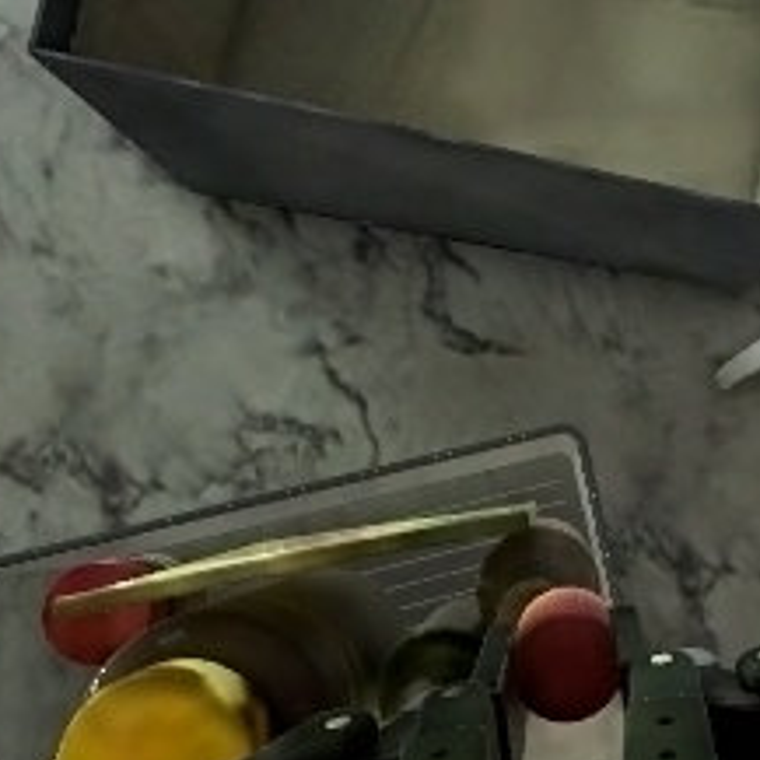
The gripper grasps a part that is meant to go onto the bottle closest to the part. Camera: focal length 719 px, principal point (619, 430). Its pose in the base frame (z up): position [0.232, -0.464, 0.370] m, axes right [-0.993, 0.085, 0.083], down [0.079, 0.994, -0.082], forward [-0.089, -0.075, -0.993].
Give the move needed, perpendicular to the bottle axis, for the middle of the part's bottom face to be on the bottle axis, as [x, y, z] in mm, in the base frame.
[9.4, 1.7, 0.0]
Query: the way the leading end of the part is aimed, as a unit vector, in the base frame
[0.00, -0.15, -0.99]
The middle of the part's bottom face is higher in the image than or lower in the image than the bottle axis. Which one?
higher
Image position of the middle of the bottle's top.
(533, 626)
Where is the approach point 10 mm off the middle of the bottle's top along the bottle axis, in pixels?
(531, 634)
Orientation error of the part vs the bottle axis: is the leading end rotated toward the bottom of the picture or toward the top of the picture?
up
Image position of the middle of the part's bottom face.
(567, 637)
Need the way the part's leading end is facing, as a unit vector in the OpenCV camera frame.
[-0.09, -0.07, 0.99]
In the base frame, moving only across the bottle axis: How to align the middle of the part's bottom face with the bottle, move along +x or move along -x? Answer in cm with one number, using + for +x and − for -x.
0.94
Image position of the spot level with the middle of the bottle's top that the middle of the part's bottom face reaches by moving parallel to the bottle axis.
(566, 617)
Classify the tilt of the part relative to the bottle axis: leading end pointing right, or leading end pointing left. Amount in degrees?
1° left
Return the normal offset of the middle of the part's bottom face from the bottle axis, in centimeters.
0.96
